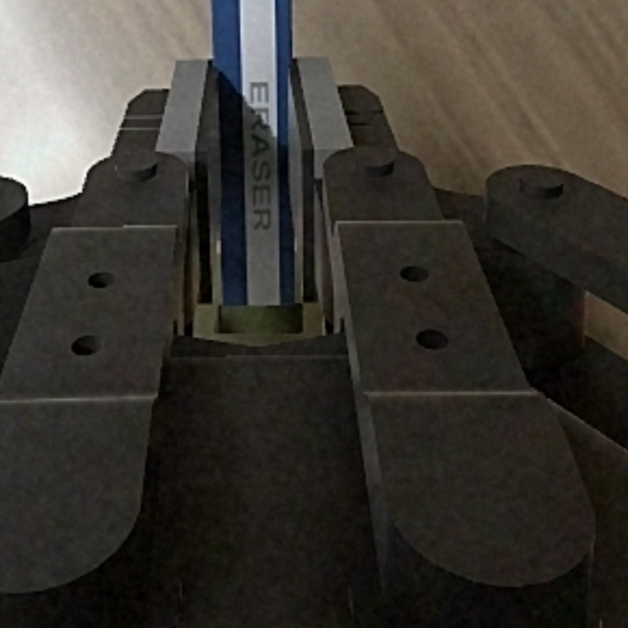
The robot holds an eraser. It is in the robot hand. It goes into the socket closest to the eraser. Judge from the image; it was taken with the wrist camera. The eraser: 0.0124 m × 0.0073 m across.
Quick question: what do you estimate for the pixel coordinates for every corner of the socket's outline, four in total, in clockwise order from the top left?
[218, 303], [302, 303], [302, 333], [213, 333]
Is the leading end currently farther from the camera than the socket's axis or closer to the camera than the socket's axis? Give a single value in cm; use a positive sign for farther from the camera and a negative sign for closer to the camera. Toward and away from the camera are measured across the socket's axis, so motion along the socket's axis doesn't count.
-0.5
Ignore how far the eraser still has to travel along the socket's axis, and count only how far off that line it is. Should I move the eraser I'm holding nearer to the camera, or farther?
I should move it farther.
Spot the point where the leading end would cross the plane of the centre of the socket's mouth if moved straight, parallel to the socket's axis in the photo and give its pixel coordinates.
[259, 332]
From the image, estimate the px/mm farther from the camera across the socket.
2.9
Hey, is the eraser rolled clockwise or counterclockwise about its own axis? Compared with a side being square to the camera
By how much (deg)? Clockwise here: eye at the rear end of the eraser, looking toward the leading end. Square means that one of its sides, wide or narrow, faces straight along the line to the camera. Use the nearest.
1° counterclockwise
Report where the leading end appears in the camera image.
[258, 294]
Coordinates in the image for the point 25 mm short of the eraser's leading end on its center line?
[255, 162]
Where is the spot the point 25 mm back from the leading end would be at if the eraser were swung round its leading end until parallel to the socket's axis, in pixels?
[252, 155]
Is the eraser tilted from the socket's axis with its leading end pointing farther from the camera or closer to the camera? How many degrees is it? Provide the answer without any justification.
7° farther
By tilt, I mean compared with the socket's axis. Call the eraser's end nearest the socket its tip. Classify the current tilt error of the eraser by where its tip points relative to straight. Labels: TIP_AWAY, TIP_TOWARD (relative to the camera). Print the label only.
TIP_AWAY
